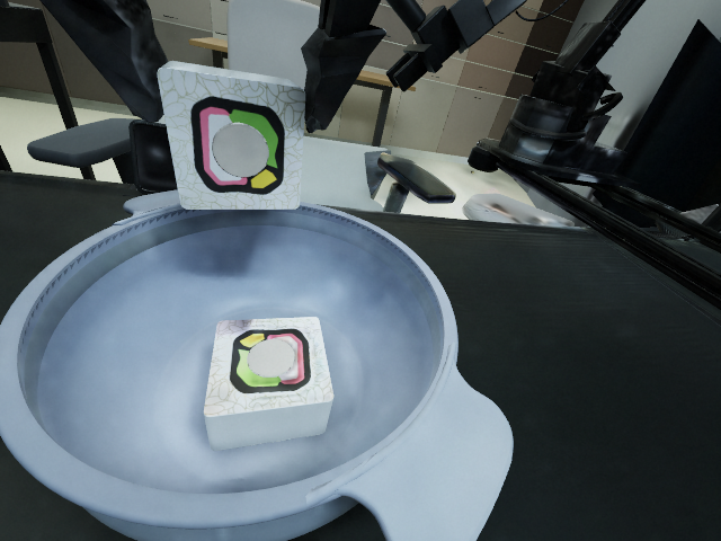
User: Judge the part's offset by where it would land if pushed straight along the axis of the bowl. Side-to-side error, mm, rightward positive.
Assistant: -9 mm
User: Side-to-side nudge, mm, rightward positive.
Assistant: 9 mm
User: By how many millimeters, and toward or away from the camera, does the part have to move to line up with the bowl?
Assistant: 33 mm toward the camera.
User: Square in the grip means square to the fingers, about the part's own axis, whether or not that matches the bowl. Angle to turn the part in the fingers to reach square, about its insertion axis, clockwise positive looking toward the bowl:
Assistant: +8°
